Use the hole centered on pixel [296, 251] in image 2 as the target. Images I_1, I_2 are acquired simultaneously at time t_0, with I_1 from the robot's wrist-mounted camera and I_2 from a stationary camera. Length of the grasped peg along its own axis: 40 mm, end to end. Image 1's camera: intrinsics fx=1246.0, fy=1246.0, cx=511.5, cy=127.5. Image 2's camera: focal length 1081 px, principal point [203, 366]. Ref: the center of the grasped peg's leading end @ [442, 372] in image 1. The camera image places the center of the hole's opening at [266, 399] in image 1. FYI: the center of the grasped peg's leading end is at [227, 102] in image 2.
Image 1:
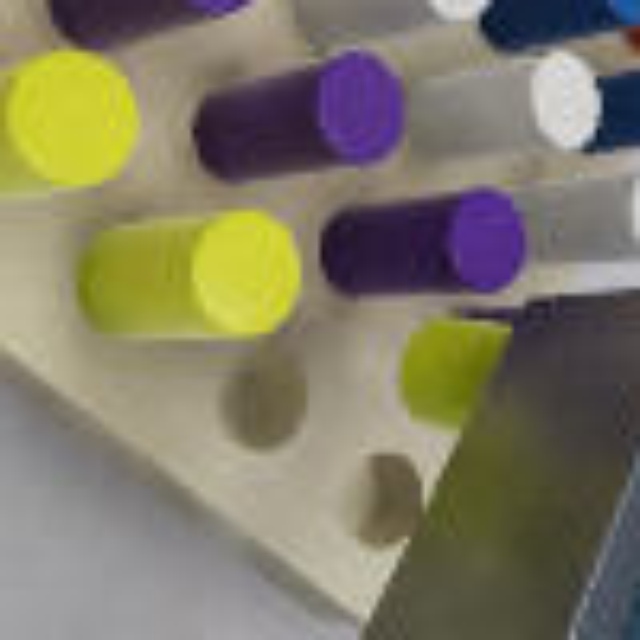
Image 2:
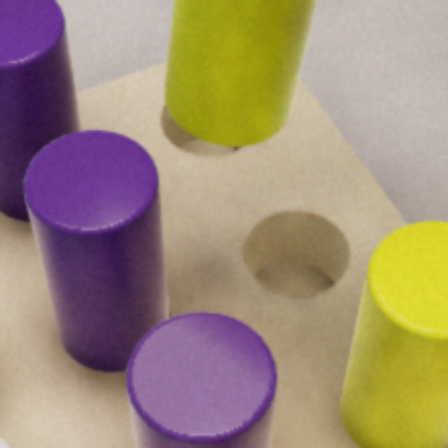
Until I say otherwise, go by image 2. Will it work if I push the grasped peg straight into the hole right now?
No. Tilt the grasped peg's rear end 6° to the left and 4° nearer to the camera, pivoting on its leading end. Shift the grasped peg 9 mm to the right. Then slide it straight in.
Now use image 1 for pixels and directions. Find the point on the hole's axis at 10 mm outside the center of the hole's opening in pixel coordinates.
[308, 401]
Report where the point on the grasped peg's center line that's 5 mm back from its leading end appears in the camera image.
[466, 377]
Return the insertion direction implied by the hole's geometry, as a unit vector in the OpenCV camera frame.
[-0.70, 0.12, 0.71]
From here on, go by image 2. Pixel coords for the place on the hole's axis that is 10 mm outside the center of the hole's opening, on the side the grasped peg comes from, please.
[301, 204]
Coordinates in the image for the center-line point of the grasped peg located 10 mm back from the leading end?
[239, 30]
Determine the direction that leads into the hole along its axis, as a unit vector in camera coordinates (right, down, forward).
[0.01, 0.50, 0.87]
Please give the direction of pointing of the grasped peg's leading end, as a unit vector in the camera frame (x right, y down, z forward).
[-0.11, 0.55, 0.83]
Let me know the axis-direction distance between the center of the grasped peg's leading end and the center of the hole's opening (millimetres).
27
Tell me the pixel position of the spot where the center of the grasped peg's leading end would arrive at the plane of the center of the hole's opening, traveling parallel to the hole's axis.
[226, 248]
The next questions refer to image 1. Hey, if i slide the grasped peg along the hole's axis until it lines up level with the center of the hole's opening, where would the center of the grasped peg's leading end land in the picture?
[318, 369]
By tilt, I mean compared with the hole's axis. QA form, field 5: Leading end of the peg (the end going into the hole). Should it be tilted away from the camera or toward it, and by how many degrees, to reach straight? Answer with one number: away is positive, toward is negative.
-4°
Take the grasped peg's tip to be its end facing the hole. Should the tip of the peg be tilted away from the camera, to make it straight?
No
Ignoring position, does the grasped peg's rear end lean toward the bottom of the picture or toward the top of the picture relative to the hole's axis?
down
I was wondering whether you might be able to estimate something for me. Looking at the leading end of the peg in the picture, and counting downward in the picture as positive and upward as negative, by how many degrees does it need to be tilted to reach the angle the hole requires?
+7°
